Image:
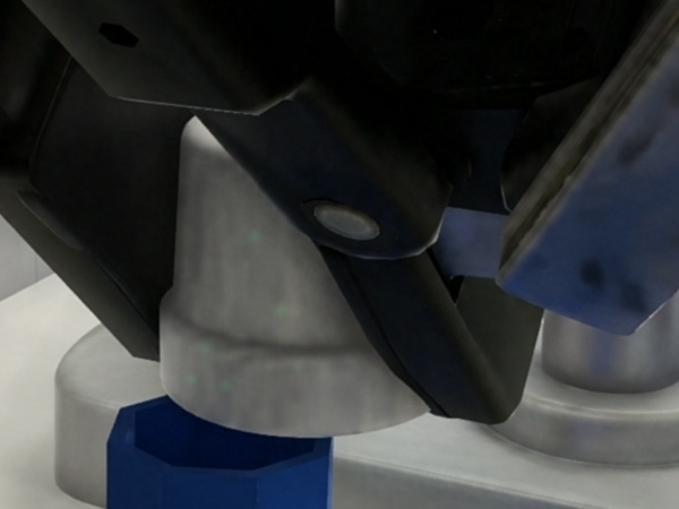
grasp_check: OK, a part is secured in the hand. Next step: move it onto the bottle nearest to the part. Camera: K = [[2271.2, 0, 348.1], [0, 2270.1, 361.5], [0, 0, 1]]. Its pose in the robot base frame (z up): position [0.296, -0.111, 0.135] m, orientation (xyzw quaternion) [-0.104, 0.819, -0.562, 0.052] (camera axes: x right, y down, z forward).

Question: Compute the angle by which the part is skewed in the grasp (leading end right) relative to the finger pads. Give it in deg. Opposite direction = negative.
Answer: -1
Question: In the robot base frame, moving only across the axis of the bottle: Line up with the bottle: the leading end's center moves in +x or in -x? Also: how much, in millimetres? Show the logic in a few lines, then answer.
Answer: Move right ≈ -7.2 mm, along [-0.97, -0.25, 0.00]
Move away from the camera ≈ -3.8 mm, along [0.25, -0.97, 0.00]
x: -7.2 × -0.97 + -3.8 × 0.25 = 6.0 mm
Answer: 6.0 mm +x
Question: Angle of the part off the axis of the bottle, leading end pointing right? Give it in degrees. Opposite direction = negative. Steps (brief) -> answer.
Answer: Leading end at (307, 378)
10 mm back along its center line: (308, 270)
If it were straight, that would be at (309, 269)
The difference has a component of 1.5 px left
At about 11.72 px/mm, that's 1.5 / 11.72 = 0.1 mm
Its back end leans asin(0.1 / 10) = 1° that way, so its leading end points right
Answer: 1
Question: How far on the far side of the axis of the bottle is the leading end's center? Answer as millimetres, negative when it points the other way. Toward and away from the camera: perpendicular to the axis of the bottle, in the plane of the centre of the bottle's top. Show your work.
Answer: Leading end at (307, 378), bottle at (222, 430)
Gap along the axis ≈ 3.4 mm
Pushed straight on, it lands at (306, 414)
Its miss has a component of 17.1 px away from the camera
Scale that way ≈ 4.48 px/mm
Offset = 17.1 / 4.48 = 3.8 mm
Answer: 3.8
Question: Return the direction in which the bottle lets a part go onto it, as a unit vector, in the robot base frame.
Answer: [0.00, 0.00, -1.00]
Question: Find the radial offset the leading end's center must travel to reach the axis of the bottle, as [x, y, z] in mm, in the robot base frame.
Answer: [6.0, 5.5, 0.0]
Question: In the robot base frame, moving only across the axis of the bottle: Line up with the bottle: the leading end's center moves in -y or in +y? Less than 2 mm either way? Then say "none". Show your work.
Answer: Move right ≈ -7.2 mm, along [-0.97, -0.25, 0.00]
Move away from the camera ≈ -3.8 mm, along [0.25, -0.97, 0.00]
y: -7.2 × -0.25 + -3.8 × -0.97 = 5.5 mm
Answer: +y
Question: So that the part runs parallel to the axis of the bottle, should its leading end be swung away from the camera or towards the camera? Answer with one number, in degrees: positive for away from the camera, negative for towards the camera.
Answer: -1
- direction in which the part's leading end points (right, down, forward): [-0.02, 0.92, 0.39]
